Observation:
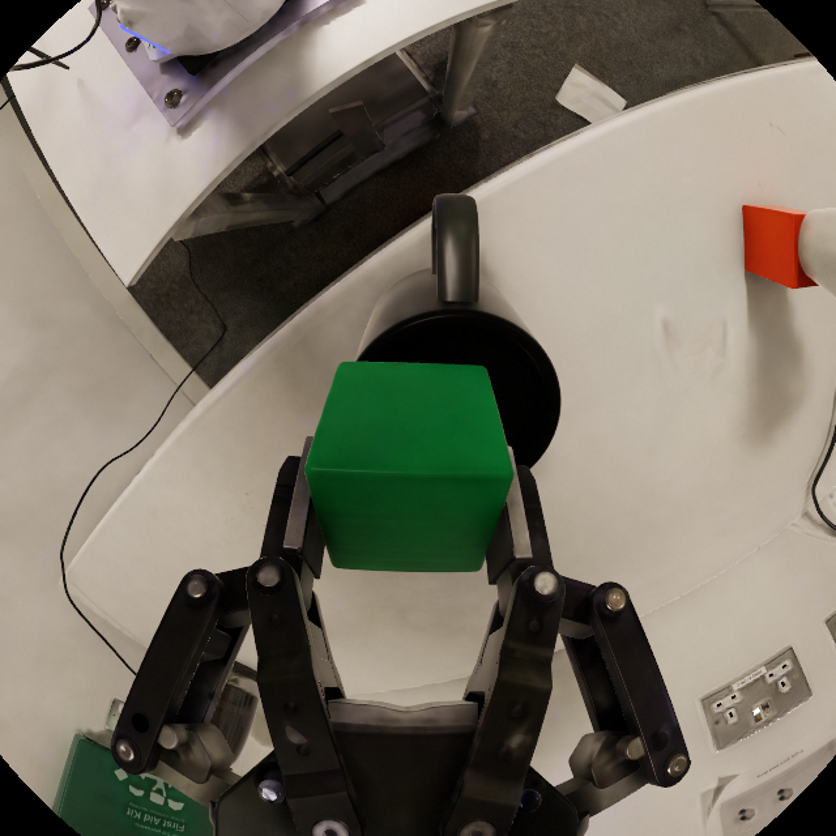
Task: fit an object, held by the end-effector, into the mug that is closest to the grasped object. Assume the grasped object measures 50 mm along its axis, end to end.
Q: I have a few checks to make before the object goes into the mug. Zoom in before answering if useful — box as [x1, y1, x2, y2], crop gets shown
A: [110, 170, 610, 670]
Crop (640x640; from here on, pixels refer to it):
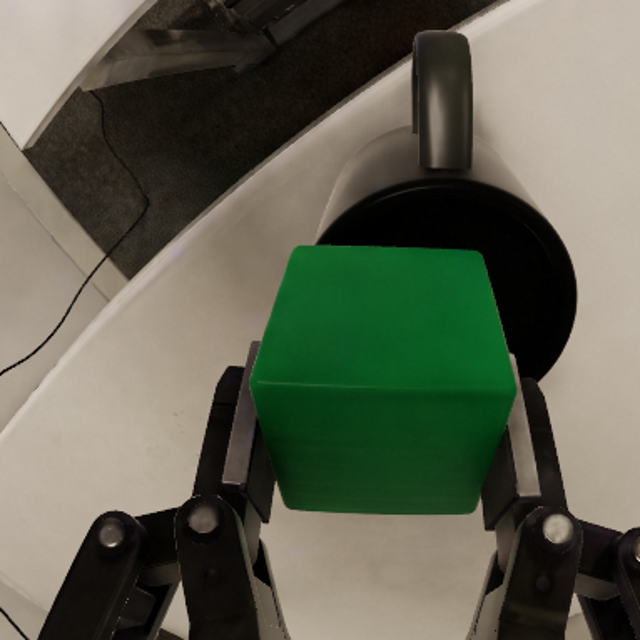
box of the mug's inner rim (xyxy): [311, 199, 566, 416]
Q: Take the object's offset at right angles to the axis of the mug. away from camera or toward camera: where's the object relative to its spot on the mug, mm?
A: toward camera, 5 mm
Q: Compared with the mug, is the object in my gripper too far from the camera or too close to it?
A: It's too close to the camera.
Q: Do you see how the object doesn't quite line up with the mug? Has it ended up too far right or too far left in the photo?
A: It's ended up too far left.
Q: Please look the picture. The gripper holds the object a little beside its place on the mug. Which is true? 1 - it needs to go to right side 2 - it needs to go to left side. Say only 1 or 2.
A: 1
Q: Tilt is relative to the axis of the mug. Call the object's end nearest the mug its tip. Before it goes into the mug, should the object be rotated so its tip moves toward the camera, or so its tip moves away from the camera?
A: It should be rotated so its tip moves away from the camera.
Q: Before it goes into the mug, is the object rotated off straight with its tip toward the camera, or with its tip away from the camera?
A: It's rotated with its tip toward the camera.
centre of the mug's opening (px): (440, 323)
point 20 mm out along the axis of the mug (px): (445, 364)
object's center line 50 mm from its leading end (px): (381, 466)
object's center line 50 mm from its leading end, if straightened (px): (378, 449)
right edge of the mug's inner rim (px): (565, 317)
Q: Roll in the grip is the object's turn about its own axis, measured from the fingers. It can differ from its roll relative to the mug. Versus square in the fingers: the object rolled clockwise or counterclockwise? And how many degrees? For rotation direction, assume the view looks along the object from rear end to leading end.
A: counterclockwise, 1 degree
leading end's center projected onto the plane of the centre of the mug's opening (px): (385, 312)
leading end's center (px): (385, 318)
